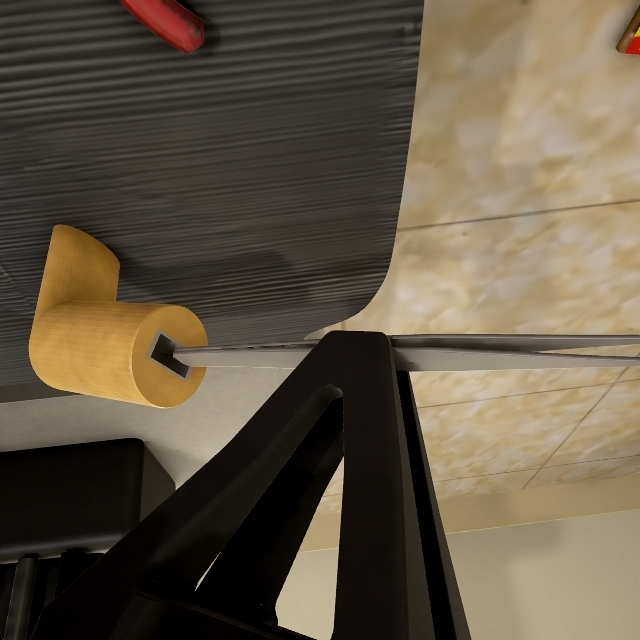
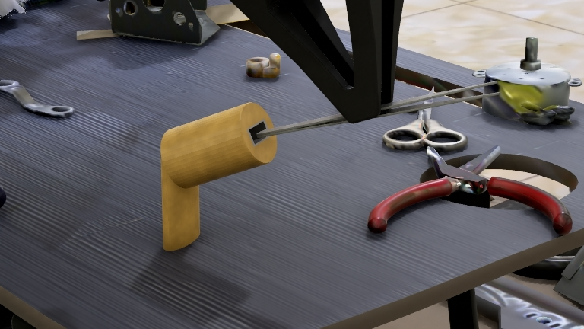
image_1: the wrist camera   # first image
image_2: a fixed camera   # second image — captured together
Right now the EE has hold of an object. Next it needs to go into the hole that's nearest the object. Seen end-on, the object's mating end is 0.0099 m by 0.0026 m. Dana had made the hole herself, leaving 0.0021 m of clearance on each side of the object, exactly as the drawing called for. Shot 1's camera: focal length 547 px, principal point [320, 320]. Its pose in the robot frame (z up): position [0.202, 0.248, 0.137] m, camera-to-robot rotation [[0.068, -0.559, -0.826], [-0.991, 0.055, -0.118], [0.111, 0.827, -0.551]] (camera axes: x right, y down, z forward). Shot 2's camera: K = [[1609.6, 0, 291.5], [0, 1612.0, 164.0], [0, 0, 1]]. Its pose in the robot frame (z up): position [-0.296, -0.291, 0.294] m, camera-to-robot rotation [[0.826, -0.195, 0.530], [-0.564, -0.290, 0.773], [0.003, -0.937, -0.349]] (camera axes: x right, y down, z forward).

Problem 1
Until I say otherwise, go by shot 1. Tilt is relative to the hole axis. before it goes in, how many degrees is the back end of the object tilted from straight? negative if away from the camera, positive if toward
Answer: -2.6°
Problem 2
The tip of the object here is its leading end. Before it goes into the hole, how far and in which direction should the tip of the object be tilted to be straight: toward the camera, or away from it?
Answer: 2.6° away from the camera
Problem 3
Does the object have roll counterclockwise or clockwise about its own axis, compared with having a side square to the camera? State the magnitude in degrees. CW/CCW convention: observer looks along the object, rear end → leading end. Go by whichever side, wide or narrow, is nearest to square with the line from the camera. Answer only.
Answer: 27.1° clockwise
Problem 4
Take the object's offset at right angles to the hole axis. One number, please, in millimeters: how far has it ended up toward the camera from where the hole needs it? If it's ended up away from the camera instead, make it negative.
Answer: -1.6 mm
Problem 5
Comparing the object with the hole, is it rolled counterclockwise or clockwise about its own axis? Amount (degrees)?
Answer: 1.8° clockwise
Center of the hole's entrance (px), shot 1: [173, 356]
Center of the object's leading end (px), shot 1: [179, 357]
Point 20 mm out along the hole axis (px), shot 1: [229, 362]
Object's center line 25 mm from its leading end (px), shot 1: [254, 355]
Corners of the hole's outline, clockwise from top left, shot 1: [160, 333], [193, 355], [184, 378], [150, 357]
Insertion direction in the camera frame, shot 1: [-0.85, -0.04, 0.52]
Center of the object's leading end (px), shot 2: [259, 134]
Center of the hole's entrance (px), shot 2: [259, 132]
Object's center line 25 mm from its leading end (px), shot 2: [307, 124]
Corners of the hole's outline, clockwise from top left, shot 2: [248, 130], [263, 121], [269, 135], [254, 144]
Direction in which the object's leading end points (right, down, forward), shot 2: [-0.85, 0.15, 0.50]
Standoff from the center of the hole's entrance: 0.6 mm
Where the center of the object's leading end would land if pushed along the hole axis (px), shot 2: [258, 134]
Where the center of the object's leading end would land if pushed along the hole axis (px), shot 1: [177, 356]
